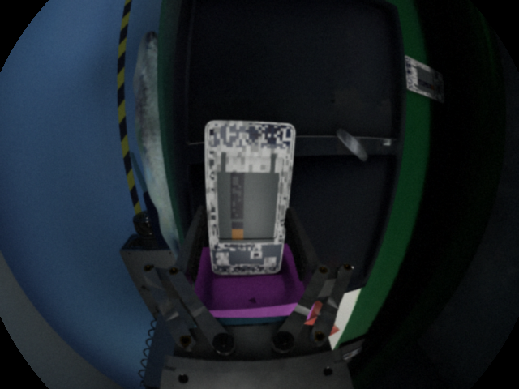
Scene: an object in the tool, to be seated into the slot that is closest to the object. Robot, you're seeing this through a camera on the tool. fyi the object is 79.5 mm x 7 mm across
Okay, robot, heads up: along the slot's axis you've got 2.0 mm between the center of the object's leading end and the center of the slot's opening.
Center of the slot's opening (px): x=248, y=274
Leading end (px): x=246, y=272
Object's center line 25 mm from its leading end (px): x=246, y=256
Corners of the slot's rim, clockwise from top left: x=213, y=272, x=281, y=268, x=283, y=274, x=212, y=278
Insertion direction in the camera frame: [-0.04, 0.94, 0.33]
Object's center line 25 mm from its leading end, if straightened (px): x=246, y=256
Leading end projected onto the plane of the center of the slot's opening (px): x=246, y=274
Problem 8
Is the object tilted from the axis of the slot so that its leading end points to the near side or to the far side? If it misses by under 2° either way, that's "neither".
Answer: neither
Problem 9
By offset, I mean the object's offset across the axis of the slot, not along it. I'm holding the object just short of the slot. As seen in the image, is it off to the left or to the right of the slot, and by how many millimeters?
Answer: To the left, 2.2 mm
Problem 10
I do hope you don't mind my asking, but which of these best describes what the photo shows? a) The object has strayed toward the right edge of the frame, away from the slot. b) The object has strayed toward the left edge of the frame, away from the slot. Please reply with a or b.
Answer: b
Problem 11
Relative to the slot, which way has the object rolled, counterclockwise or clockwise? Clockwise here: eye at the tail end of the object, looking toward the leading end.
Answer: Clockwise
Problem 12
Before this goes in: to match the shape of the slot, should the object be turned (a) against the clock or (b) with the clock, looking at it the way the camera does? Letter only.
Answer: a
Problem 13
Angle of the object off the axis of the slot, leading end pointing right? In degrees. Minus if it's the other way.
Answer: -0.7
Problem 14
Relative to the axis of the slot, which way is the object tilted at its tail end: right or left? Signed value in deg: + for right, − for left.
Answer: 0.7
